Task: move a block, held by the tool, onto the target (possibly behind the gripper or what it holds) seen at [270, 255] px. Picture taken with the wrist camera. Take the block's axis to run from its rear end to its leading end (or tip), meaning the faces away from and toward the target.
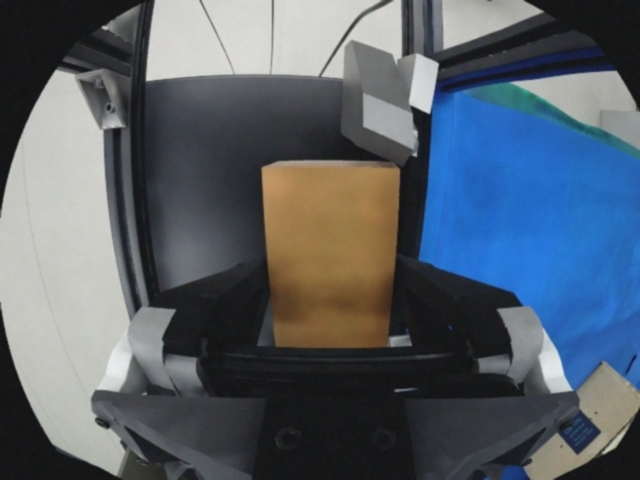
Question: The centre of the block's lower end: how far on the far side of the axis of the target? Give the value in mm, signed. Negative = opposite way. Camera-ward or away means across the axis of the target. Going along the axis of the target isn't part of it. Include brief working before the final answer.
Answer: Leading end at [335, 253], target at [270, 255]
Gap along the axis ≈ 23.1 mm
Pushed straight on, it lands at [329, 240]
Its miss has a component of 5.1 px to the near side
Scale that way ≈ 1.47 px/mm
Offset = 5.1 / 1.47 = 3.5 mm
=> -3.5
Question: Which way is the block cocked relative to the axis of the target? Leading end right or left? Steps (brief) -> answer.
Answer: Leading end at [335, 253]
20 mm back along its center line: [335, 267]
If it were straight, that would be at [341, 266]
The difference has a component of 5.9 px left
At about 1.95 px/mm, that's 5.9 / 1.95 = 3.0 mm
Its rear end leans asin(3.0 / 20) = 9° that way, so its leading end points right
=> right
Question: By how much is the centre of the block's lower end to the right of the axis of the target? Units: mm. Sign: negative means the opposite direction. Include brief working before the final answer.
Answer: Leading end at [335, 253], target at [270, 255]
Gap along the axis ≈ 23.1 mm
Pushed straight on, it lands at [329, 240]
Its miss has a component of 60.4 px right
Scale that way ≈ 1.56 px/mm
Offset = 60.4 / 1.56 = 38.7 mm
=> 38.7
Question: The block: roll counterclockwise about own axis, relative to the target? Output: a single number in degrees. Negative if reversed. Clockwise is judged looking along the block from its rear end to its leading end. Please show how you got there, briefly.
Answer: Across its leading end, its midline runs from [281, 252] to [388, 253]
Matched to the target, that would run from [281, 250] to [388, 255]
So it's rolled about 3° counterclockwise
=> 3
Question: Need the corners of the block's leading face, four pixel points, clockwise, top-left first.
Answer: [277, 161], [393, 161], [381, 328], [286, 327]
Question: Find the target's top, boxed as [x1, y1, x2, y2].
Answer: [146, 80, 403, 381]
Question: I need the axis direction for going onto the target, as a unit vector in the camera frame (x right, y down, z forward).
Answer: [-0.12, -0.31, 0.94]
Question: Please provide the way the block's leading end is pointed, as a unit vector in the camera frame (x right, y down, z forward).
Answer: [0.03, -0.32, 0.95]
